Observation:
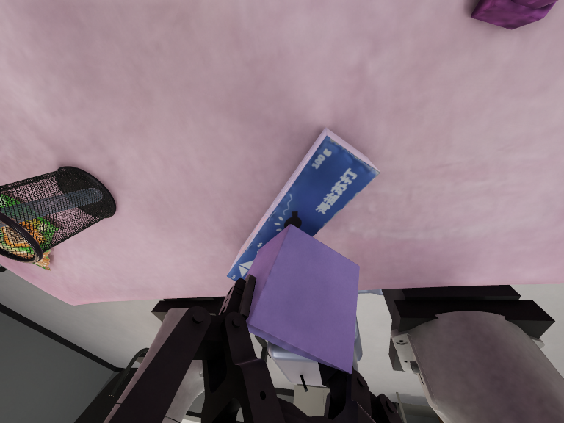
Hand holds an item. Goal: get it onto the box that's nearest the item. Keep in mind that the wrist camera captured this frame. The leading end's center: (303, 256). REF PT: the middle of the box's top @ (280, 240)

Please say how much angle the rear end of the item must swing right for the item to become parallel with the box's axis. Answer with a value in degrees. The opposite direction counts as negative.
10

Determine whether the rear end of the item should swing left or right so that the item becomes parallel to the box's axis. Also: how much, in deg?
10 degrees right

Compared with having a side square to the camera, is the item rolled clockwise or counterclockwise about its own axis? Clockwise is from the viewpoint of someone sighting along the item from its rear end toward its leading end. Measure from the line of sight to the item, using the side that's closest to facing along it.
clockwise

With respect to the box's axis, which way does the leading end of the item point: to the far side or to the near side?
near side

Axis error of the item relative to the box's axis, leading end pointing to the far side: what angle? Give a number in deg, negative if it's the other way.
-17

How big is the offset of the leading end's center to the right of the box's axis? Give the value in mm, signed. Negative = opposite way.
24.6

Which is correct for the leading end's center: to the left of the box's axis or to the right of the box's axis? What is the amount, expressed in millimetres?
24.6 mm right

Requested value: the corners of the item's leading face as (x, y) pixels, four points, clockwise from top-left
(259, 248), (291, 222), (359, 265), (311, 278)

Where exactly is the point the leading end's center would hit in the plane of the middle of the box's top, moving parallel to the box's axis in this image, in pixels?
(304, 244)
